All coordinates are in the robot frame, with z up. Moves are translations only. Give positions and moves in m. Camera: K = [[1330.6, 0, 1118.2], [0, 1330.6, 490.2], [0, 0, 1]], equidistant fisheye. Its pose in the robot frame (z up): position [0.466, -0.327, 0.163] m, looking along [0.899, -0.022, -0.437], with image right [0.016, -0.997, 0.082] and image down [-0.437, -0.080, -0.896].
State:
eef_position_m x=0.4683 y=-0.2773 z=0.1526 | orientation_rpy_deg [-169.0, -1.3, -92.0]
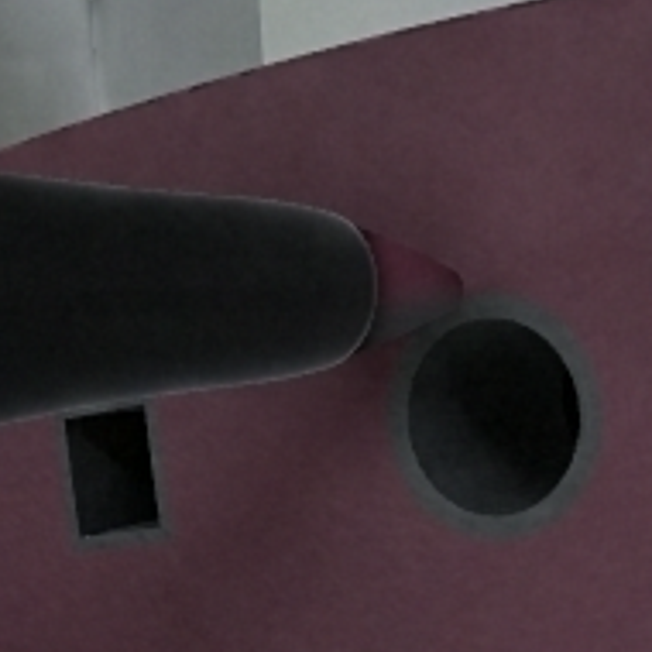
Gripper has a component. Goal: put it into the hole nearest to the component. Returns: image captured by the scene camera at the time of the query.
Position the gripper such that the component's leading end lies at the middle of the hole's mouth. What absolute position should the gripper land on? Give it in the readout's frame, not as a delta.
x=0.4658 y=-0.2816 z=0.1435
